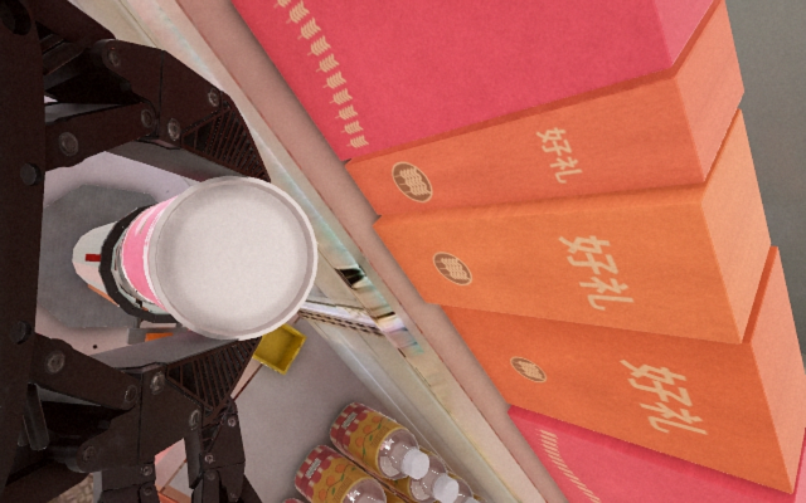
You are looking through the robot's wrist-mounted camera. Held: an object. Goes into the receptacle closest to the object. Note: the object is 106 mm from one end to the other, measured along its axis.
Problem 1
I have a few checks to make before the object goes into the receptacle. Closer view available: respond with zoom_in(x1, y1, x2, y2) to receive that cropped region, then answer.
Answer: zoom_in(0, 110, 310, 420)
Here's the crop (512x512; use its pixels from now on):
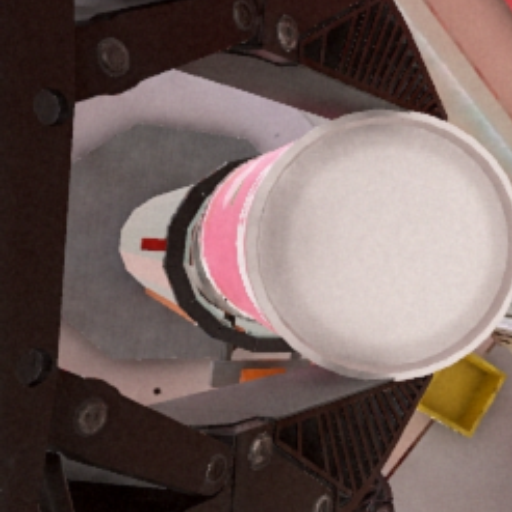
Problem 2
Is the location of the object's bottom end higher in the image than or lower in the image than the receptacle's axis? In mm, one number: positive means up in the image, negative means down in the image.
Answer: +6.1
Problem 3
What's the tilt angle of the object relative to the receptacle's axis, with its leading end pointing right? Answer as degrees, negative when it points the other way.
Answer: +3
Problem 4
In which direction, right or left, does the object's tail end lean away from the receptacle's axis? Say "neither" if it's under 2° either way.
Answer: Left
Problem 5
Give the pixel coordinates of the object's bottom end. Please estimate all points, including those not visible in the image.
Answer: (303, 238)
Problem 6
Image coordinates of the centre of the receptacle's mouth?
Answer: (285, 253)
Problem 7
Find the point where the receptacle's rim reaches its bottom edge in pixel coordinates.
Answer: (285, 337)
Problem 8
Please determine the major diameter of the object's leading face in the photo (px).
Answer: 197
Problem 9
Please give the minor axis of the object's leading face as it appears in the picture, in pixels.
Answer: 179
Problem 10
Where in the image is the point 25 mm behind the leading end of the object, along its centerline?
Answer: (320, 239)
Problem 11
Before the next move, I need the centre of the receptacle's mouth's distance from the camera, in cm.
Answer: 32.8 cm
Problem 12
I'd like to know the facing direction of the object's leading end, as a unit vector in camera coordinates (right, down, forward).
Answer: [-0.60, -0.01, 0.80]
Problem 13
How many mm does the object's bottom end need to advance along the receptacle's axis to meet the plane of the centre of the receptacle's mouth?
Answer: Unclear from nearly end-on: about 18 to 52 mm. A look from the side would settle it.
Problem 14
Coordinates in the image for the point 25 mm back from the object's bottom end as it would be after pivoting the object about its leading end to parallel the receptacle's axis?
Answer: (324, 239)
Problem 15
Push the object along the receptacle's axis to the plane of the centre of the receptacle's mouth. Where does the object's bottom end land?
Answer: (273, 237)
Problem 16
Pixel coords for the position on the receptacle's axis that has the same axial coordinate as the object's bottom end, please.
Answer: (316, 256)
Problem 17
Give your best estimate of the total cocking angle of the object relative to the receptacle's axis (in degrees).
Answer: 3
